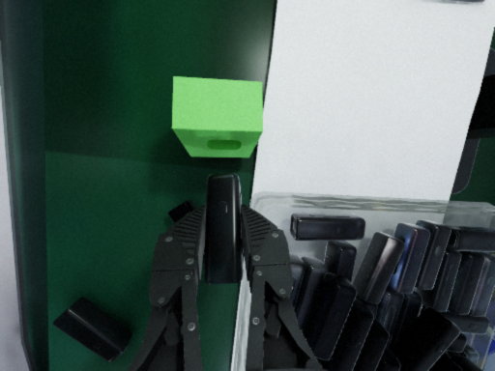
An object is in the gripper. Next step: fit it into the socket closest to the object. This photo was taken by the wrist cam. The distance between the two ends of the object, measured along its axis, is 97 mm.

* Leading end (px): (224, 177)
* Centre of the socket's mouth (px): (224, 145)
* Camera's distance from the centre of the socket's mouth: 21.1 cm
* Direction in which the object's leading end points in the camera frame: [-0.05, -0.93, 0.35]
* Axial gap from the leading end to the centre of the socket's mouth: 34.2 mm
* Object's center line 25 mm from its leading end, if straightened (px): (224, 202)
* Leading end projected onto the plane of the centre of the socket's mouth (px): (224, 145)
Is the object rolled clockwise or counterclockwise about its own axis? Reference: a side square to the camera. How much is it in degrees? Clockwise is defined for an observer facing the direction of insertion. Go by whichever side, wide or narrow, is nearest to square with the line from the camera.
8° counterclockwise
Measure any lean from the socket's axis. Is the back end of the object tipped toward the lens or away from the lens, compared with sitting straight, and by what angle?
Toward the lens, 15°
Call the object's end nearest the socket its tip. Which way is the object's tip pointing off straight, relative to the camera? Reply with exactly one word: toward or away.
away
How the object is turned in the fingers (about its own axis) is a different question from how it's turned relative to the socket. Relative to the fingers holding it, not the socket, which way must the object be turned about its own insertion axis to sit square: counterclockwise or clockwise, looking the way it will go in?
Clockwise
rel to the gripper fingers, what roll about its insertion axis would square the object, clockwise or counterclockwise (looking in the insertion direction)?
clockwise
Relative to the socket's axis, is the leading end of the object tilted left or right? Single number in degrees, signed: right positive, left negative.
0
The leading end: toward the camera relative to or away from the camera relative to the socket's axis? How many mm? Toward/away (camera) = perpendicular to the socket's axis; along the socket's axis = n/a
Can't tell exactly from this view: somewhere between 11.0 mm toward and 4.0 mm away. A closer look or another angle would help.
